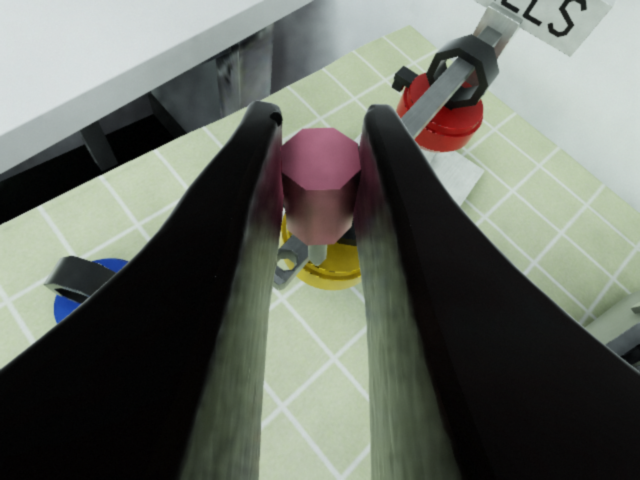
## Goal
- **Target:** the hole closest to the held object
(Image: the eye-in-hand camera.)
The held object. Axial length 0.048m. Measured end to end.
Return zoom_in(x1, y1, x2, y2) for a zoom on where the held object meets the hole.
zoom_in(210, 230, 340, 360)
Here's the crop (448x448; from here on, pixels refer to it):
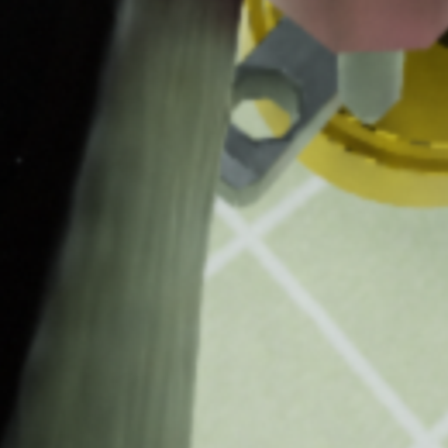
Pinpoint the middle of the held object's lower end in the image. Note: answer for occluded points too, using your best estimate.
[368, 113]
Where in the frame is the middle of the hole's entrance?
[264, 104]
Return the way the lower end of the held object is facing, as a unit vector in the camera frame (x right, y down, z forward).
[-0.02, 0.47, 0.88]
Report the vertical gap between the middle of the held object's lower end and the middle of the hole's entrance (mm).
10.5 mm
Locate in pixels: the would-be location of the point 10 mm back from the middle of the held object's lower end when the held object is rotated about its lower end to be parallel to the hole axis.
[387, 63]
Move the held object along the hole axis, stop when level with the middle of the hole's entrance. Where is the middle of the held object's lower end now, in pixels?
[351, 157]
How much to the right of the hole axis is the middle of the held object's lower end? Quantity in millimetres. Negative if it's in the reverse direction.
+9.1
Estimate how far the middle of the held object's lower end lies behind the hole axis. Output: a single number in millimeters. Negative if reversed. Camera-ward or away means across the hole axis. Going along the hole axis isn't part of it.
-2.7
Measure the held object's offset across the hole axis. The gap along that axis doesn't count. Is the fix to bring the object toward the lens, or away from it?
Away from the lens, 2.7 mm.
